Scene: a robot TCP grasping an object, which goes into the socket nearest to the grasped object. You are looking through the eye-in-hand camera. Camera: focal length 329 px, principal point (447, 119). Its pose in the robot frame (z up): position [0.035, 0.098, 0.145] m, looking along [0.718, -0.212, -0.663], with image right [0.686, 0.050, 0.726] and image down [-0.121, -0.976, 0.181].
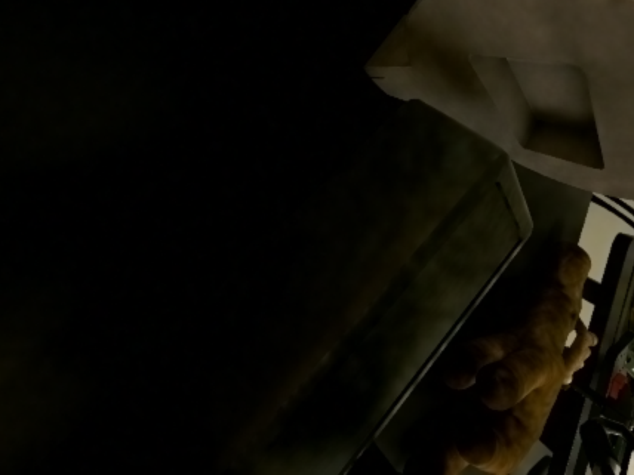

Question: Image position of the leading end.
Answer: (483, 166)

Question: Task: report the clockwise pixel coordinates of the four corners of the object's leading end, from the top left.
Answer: (416, 93), (510, 145), (539, 227), (468, 177)

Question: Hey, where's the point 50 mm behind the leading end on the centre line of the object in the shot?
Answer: (354, 319)

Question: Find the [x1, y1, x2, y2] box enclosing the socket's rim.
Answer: [464, 54, 609, 172]

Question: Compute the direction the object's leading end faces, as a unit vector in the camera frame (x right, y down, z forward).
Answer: [0.66, -0.70, 0.27]

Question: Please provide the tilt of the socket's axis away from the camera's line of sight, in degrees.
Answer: 62.7°

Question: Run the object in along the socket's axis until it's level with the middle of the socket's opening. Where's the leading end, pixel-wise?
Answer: (516, 106)

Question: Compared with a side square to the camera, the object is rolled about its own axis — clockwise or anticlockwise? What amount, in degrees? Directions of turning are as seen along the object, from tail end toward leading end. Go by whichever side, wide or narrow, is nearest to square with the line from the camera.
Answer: anticlockwise, 30.0°

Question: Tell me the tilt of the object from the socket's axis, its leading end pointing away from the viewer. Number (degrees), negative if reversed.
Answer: -0.8

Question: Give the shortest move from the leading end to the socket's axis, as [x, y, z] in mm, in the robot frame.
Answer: [2.8, -2.6, 7.6]

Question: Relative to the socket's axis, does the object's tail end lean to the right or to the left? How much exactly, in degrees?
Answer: left, 11.1°

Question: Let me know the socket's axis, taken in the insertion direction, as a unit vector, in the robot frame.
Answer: [0.67, 0.74, 0.00]

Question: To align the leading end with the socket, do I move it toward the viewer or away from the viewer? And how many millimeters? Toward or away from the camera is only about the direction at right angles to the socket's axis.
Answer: toward, 1 mm

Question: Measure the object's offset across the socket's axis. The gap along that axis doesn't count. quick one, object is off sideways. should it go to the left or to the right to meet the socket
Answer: to the right

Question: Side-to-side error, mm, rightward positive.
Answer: -8 mm

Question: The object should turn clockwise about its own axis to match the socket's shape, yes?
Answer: no
